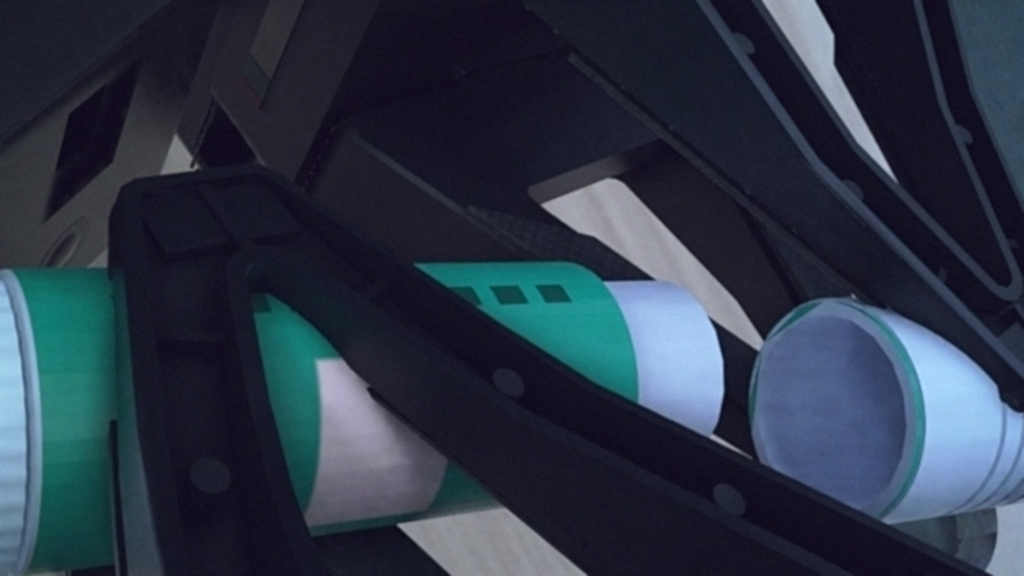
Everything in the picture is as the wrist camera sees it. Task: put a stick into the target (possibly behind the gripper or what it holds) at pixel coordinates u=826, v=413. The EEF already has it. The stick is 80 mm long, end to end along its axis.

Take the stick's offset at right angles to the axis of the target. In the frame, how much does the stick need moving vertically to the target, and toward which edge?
6 mm, toward the bottom edge
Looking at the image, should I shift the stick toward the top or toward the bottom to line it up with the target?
Shift it toward the bottom of the image.
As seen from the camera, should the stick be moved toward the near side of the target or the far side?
near
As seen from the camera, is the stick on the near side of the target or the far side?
far
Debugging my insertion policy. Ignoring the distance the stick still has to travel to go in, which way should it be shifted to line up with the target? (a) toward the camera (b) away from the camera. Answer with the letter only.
a
